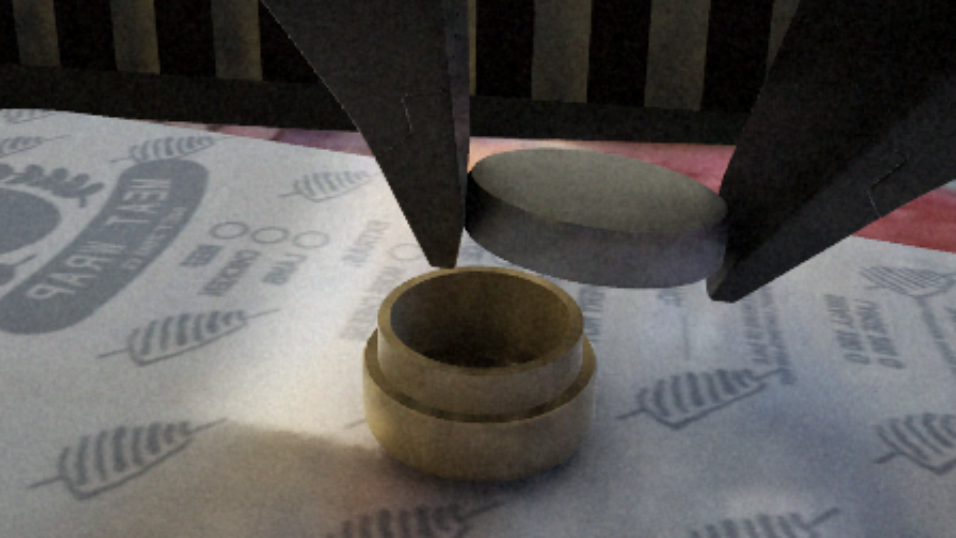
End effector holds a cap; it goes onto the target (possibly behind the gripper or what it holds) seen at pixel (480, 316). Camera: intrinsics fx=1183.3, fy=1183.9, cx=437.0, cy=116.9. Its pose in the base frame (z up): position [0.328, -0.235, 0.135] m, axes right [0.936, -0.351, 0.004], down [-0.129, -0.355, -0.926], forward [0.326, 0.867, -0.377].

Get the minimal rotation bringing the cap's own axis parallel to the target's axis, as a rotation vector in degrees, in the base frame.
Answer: [5, -9, 0]

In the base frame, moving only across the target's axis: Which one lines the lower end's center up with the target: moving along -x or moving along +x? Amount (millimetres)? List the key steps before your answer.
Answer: Move right ≈ -16.7 mm, along [0.90, -0.44, 0.00]
Move to the far side ≈ 6.6 mm, along [0.44, 0.90, 0.00]
x: -16.7 × 0.9 + 6.6 × 0.44 = -12.1 mm
Final answer: 12.1 mm -x

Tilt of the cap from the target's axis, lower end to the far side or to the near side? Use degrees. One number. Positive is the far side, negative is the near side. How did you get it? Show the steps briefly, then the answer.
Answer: Lower end at [590, 237]
10 mm back along its center line: [600, 174]
If it were straight, that would be at [593, 177]
The difference has a component of 4.0 px to the far side
At about 2.85 px/mm, that's 4.0 / 2.85 = 1.4 mm
Its rear end leans asin(1.4 / 10) = 8° that way, so its lower end points to the near side
Final answer: -8

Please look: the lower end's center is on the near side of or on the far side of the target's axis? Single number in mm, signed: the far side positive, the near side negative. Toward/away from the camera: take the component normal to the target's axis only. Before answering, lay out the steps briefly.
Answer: Lower end at [590, 237], target at [480, 316]
Gap along the axis ≈ 18.9 mm
Pushed straight on, it lands at [583, 344]
Its miss has a component of 22.4 px to the near side
Scale that way ≈ 3.38 px/mm
Offset = 22.4 / 3.38 = 6.6 mm
Final answer: -6.6

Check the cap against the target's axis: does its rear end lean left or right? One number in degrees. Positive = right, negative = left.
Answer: 6

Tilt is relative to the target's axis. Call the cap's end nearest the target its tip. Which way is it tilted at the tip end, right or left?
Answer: left

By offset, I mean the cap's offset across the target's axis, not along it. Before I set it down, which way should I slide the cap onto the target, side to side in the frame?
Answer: Left

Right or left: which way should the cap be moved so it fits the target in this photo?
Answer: left

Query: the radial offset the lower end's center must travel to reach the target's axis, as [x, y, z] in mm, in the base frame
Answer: [-12.1, 13.3, 0.0]
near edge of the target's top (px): [473, 376]
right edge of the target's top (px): [584, 322]
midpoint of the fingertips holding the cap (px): [570, 267]
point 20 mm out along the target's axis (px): [482, 206]
